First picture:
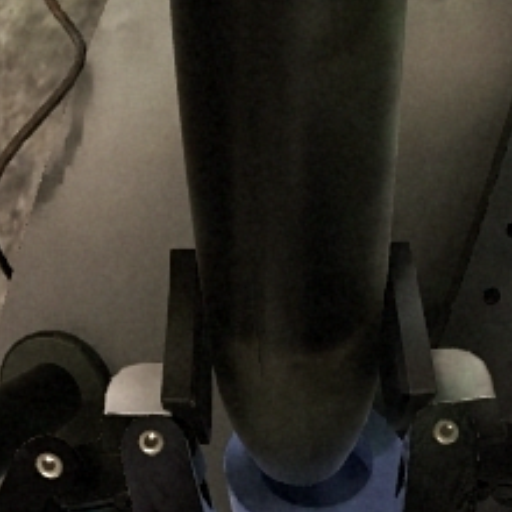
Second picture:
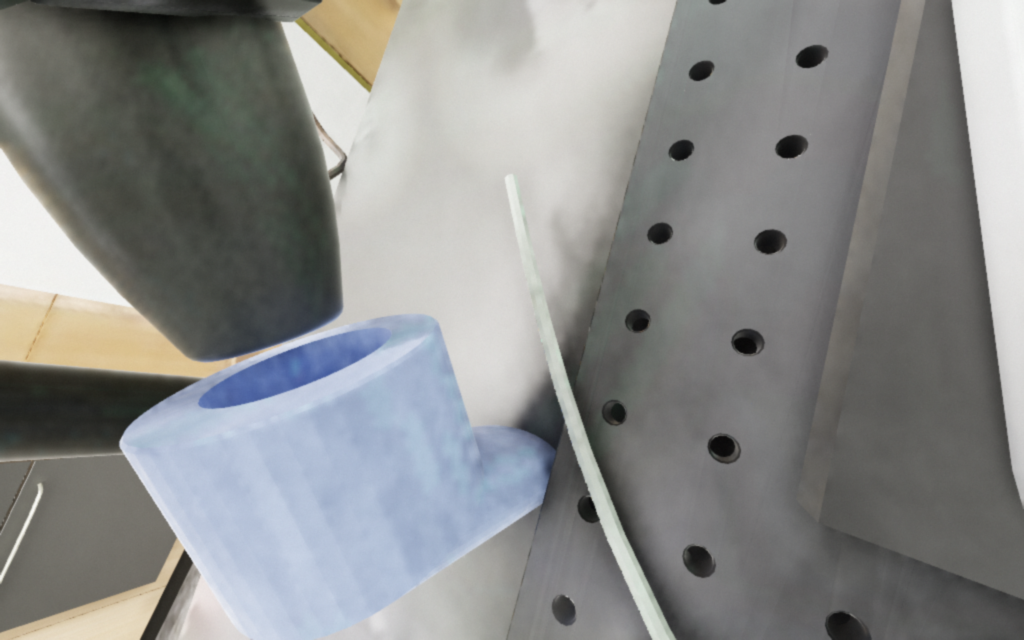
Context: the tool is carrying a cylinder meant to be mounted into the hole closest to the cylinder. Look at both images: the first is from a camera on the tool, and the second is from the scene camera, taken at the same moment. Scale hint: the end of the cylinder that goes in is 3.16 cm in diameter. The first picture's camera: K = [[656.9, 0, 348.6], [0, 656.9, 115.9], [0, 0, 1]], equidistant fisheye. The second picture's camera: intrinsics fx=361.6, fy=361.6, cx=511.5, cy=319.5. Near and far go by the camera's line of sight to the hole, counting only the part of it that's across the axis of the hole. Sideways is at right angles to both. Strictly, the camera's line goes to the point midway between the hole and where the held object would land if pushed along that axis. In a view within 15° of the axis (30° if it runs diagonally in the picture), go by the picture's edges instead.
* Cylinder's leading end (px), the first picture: (300, 450)
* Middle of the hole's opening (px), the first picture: (315, 459)
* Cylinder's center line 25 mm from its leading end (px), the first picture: (297, 394)
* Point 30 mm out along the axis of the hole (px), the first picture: (315, 395)
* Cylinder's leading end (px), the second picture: (276, 337)
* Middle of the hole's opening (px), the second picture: (305, 360)
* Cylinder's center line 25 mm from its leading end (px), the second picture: (215, 200)
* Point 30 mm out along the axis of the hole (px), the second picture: (233, 196)
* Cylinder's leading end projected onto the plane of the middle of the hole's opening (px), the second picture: (288, 363)
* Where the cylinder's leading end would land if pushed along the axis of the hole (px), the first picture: (300, 460)
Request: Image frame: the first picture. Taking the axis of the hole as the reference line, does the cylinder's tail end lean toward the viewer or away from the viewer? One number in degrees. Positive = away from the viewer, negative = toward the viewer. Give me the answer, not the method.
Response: +1
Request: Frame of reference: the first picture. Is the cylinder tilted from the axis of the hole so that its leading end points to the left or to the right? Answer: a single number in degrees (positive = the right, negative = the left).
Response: 0
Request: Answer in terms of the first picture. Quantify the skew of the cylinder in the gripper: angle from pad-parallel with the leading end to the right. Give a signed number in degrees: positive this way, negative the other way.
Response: 0
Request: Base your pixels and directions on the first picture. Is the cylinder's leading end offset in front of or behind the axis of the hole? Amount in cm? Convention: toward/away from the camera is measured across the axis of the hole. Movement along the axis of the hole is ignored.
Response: In front, 0.05 cm
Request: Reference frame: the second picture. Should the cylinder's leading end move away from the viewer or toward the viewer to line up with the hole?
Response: Toward
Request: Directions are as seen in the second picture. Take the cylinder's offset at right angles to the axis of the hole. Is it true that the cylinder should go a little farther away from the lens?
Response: No
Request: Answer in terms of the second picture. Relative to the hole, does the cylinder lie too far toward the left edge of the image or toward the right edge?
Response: It lies too far toward the left edge.
